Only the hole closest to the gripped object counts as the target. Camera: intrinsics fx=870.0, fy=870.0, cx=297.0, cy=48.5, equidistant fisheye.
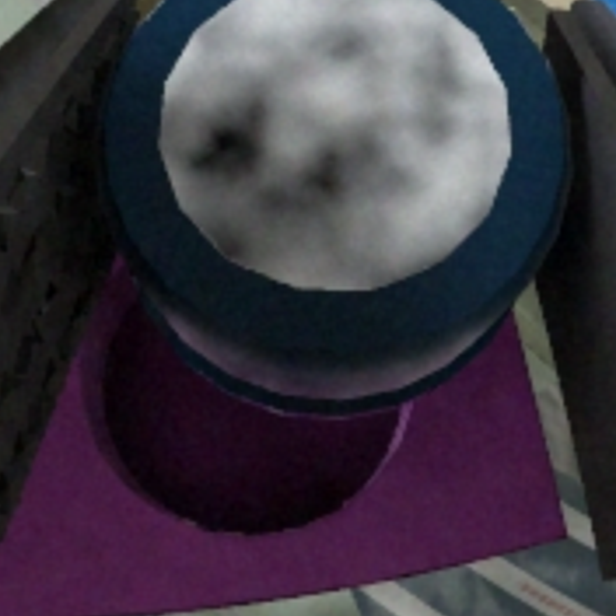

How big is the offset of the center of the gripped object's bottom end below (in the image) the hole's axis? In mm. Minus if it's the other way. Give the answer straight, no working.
-10.8
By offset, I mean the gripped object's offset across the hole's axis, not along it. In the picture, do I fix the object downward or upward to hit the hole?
Fix it downward in the picture.
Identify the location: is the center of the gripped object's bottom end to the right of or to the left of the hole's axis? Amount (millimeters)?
9.8 mm right
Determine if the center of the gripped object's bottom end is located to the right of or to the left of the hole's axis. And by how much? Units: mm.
9.8 mm right
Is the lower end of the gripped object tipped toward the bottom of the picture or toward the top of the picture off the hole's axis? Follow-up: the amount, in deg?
2° up
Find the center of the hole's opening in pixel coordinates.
(245, 367)
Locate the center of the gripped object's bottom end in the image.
(328, 220)
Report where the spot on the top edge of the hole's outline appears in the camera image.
(249, 210)
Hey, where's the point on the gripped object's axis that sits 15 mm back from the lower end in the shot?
(332, 166)
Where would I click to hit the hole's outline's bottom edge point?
(243, 536)
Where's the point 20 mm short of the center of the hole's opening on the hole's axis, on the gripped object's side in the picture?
(235, 334)
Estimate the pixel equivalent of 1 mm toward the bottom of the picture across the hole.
7.5
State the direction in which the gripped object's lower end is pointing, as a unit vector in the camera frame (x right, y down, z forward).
[0.01, 0.50, 0.87]
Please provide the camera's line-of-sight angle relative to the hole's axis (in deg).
11
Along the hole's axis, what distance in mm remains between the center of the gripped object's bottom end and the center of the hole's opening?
Hard to tell when looking along the axis: about 20 to 32 mm. A look from the side would help.
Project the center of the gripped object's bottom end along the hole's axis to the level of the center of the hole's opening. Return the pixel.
(321, 288)
